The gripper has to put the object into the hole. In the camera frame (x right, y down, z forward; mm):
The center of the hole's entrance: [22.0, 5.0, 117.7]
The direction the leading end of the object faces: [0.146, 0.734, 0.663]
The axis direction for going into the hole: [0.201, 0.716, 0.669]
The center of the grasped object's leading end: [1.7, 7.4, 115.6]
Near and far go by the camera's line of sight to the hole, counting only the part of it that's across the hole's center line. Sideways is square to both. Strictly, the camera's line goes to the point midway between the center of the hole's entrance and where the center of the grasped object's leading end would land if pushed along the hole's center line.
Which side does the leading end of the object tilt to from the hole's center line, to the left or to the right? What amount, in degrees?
3° left
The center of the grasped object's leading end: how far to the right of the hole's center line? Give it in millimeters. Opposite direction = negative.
-20.0
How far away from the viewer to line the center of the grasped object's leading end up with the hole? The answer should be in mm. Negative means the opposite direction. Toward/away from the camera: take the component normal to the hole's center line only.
1.8
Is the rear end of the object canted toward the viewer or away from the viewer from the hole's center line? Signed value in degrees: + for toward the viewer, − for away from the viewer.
-1
